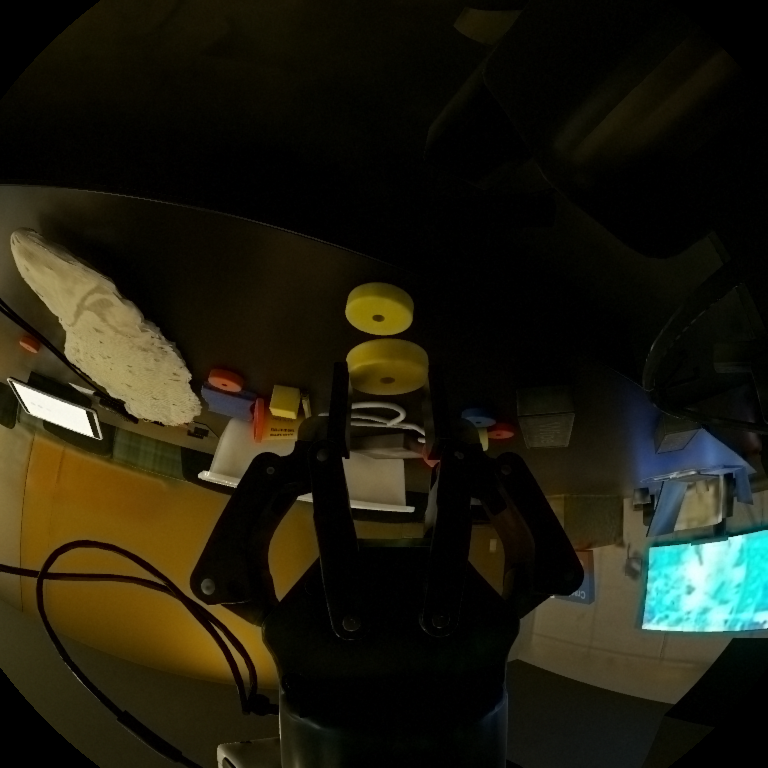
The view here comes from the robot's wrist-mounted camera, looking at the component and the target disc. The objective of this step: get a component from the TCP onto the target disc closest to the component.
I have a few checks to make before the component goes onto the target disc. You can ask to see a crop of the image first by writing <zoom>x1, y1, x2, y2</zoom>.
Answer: <zoom>300, 210, 530, 440</zoom>
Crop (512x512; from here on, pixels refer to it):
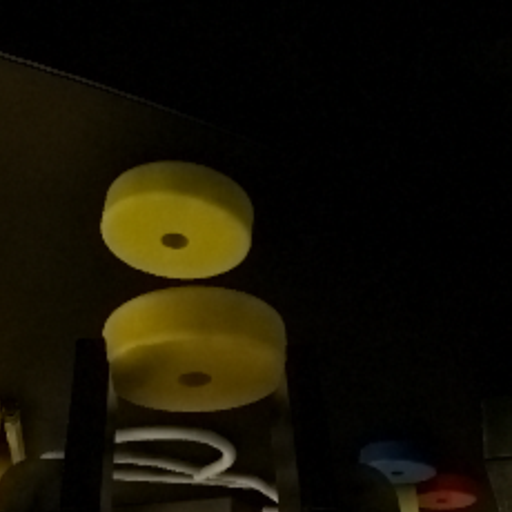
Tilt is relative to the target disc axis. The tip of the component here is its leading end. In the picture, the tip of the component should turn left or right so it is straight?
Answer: right
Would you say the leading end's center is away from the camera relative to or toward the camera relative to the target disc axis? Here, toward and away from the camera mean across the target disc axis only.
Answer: Toward
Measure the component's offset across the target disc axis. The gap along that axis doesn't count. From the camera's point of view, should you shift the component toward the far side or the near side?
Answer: The far side
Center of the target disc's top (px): [175, 241]
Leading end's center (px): [194, 330]
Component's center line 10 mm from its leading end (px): [195, 375]
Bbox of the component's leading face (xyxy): [103, 282, 284, 368]
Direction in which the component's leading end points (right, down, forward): [-0.02, -0.92, 0.40]
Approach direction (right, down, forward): [0.10, -0.92, 0.38]
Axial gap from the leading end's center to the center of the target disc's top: 31.0 mm
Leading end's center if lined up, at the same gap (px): [159, 358]
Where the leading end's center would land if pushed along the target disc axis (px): [208, 205]
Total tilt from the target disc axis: 7°
